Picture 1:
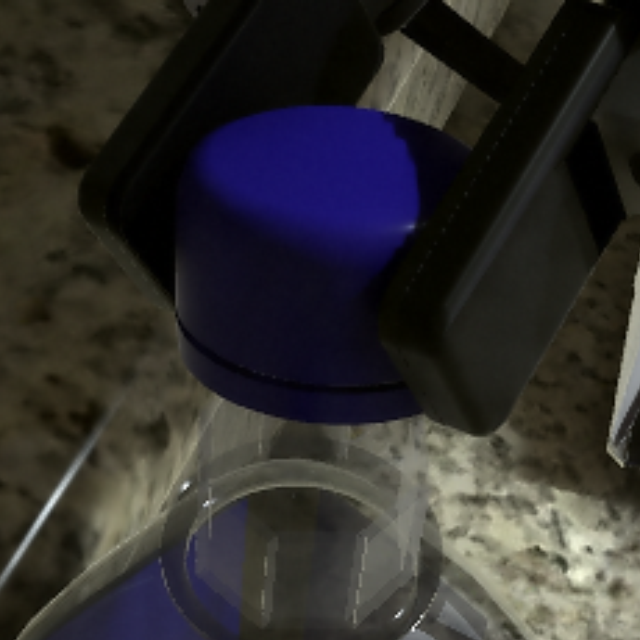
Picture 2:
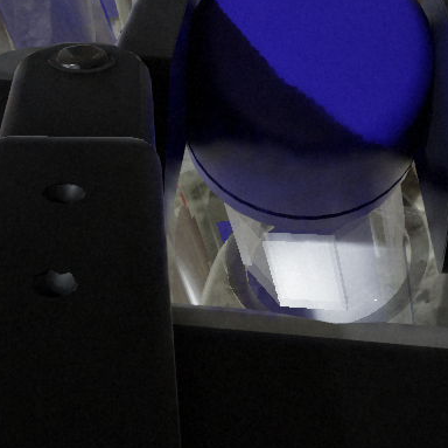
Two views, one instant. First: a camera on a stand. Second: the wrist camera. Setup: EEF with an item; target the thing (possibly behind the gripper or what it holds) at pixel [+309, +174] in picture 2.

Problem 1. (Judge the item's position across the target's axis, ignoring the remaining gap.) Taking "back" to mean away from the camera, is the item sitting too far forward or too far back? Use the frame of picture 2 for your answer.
too far forward
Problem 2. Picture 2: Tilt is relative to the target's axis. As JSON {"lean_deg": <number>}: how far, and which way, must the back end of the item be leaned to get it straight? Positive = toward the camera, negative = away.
{"lean_deg": -15.5}
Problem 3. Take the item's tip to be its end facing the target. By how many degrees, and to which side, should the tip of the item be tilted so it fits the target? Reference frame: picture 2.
9.7° to the right
